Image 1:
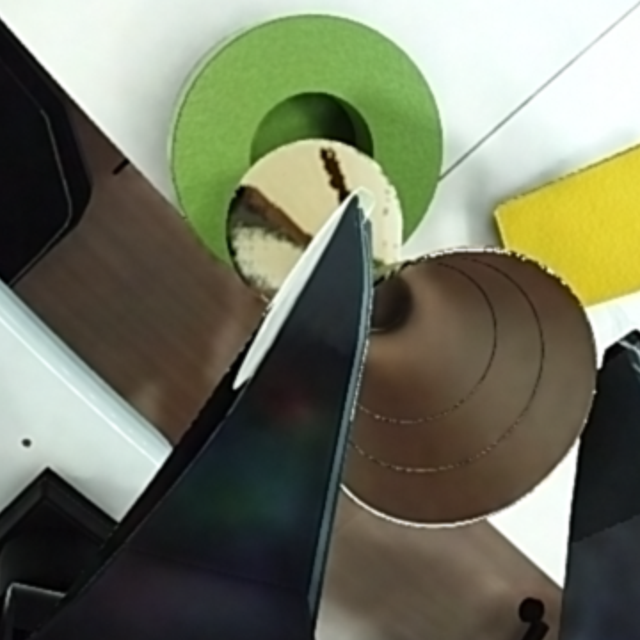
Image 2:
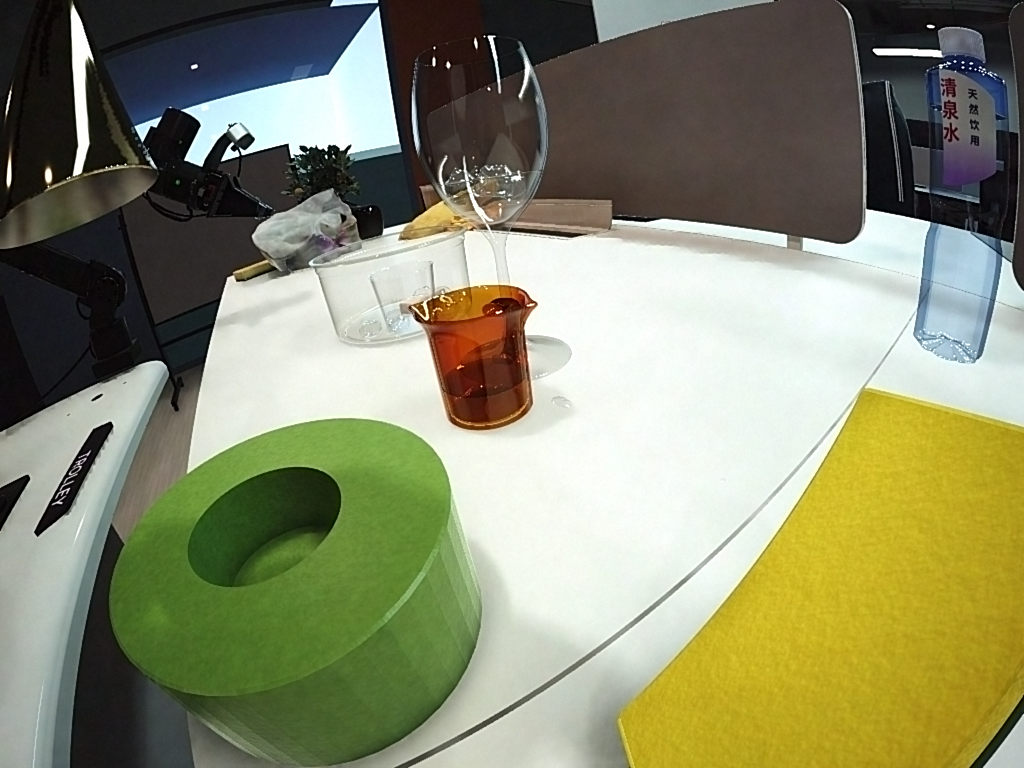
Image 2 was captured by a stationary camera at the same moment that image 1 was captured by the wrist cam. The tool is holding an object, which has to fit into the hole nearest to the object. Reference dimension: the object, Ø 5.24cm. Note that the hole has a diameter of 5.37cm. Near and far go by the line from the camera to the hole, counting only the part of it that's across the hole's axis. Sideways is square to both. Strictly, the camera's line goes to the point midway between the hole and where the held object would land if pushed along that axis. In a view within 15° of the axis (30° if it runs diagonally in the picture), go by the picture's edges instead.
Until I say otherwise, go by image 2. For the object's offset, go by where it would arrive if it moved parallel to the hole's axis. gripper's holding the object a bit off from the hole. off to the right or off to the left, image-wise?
to the left

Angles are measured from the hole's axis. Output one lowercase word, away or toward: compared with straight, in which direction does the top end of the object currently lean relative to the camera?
away
